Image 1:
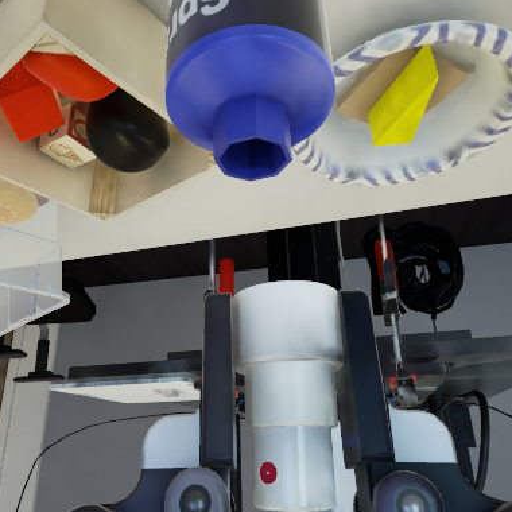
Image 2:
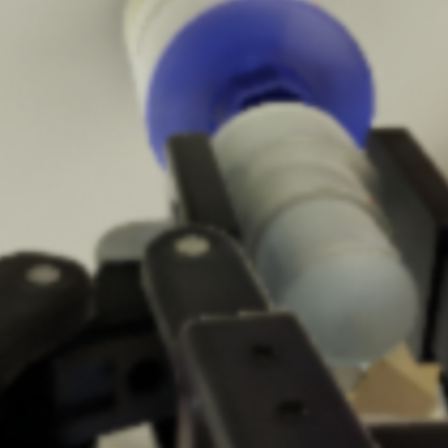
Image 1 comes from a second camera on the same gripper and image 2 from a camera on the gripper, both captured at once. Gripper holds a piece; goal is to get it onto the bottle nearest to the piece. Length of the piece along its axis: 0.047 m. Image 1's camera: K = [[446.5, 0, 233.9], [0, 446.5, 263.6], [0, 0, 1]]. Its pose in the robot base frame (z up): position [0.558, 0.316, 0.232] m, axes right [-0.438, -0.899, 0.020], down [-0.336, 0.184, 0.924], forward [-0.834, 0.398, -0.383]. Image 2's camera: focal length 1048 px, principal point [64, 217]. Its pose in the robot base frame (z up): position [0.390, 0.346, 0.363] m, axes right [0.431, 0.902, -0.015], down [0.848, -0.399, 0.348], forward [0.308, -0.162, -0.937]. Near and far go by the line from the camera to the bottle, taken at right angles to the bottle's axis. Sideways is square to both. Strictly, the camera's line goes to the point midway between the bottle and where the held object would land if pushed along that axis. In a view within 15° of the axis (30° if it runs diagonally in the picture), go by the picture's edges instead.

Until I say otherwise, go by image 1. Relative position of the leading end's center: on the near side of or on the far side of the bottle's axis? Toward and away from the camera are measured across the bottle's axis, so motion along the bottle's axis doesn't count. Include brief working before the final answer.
Image 1: leading end at [285, 299], bottle at [253, 160]
Image 2: leading end at [277, 181], bottle at [274, 132]
Let g be the gap along the axis, d the offset away from image 1's camera, and s the offset to the right in image 1
s ≈ 6.4 mm
In image 1 it looks 35.0 mm out along the axis: 0.81 g + 0.58 d - 0.02 s = 35.0
In image 2 it looks 7.2 mm out along the axis: 0.32 g - 0.83 d - 0.46 s = 7.2
Solving: g = 40.8 mm, d = 3.5 mm
Final answer: far side

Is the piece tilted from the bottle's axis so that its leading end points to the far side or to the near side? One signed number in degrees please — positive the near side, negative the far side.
-1

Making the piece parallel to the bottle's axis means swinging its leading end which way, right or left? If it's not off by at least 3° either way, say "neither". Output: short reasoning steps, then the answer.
Leading end at [285, 299]
30 mm back along its center line: [292, 423]
If it were straight, that would be at [293, 423]
The difference has a component of 0.6 px left
At about 4.39 px/mm, that's 0.6 / 4.39 = 0.1 mm
Its back end leans asin(0.1 / 30) = 0° that way
Final answer: neither
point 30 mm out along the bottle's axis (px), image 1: [257, 257]
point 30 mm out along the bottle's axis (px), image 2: [303, 179]
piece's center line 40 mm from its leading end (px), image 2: [332, 282]
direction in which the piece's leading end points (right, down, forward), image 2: [0.01, -0.36, 0.93]
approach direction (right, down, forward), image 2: [0.01, -0.35, 0.94]
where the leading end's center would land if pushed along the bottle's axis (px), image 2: [241, 118]
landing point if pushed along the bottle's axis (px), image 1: [276, 165]
